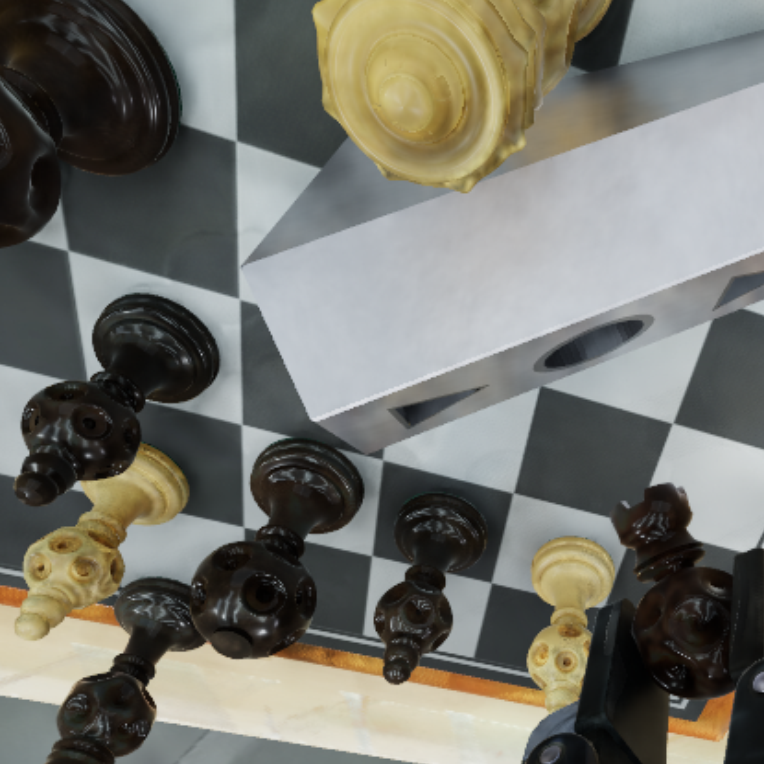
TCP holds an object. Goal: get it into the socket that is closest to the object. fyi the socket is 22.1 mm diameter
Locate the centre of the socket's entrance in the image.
(593, 344)
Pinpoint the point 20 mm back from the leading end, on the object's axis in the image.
(681, 587)
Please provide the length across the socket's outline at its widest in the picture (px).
108 px
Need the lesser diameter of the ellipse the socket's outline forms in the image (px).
24 px
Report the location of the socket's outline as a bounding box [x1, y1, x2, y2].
[543, 319, 643, 367]
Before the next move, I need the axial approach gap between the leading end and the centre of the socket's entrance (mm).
33 mm
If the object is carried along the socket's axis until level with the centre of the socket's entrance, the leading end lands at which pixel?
(581, 347)
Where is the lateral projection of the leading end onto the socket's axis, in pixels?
(657, 494)
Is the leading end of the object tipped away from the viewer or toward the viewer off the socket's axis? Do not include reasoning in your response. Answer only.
Away
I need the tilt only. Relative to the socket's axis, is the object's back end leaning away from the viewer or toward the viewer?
Toward
